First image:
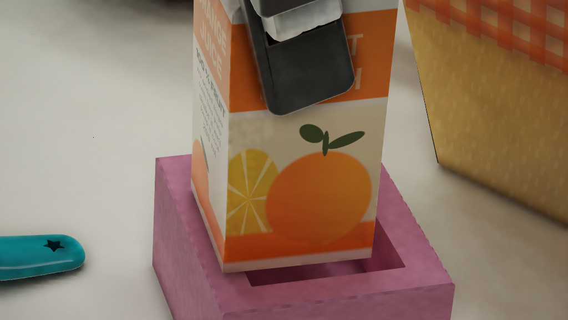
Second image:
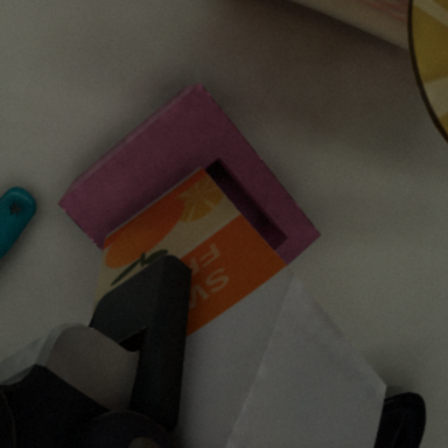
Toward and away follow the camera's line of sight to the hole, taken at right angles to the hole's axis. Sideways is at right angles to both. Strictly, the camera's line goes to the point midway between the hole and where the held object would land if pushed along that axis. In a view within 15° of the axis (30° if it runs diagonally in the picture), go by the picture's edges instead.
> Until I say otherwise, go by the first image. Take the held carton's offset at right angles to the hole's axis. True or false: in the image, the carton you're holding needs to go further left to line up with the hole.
False

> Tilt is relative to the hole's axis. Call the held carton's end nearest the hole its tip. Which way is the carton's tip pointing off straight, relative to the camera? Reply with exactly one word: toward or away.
away

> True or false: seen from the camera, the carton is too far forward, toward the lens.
False

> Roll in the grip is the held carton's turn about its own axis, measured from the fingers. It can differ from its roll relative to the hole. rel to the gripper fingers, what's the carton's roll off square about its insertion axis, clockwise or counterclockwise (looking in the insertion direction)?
clockwise

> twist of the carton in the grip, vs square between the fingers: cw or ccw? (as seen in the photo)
cw

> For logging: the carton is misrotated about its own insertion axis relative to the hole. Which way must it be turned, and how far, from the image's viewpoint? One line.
counterclockwise 2 degrees
